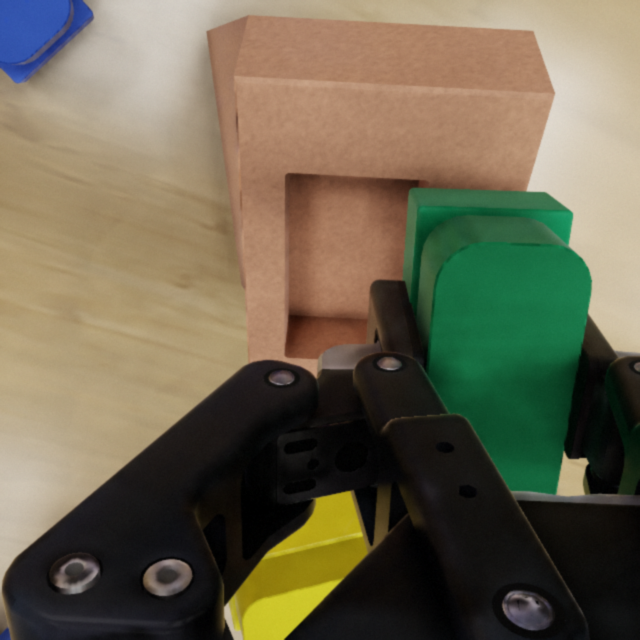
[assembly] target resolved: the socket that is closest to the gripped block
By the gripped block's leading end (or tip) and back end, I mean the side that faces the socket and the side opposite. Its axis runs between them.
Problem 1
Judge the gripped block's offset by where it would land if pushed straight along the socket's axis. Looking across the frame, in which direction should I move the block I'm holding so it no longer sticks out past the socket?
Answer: To the left.

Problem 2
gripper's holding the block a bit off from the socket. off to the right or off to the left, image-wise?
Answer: to the right

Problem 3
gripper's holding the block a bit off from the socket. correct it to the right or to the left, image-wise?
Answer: to the left

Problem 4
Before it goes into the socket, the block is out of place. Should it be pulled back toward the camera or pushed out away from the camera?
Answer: Pushed out

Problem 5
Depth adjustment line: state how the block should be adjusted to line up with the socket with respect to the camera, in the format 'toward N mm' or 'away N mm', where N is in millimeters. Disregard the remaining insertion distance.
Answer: away 1.6 mm

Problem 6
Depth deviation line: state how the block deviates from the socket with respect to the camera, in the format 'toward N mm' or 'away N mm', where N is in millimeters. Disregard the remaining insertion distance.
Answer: toward 1.6 mm

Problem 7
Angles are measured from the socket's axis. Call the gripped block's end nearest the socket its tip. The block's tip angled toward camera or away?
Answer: away

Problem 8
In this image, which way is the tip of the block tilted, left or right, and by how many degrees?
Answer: Left, 4 degrees

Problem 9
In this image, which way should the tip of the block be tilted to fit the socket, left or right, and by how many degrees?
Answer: Right, 4 degrees

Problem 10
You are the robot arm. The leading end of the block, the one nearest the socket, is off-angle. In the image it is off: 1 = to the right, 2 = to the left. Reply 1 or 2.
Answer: 2
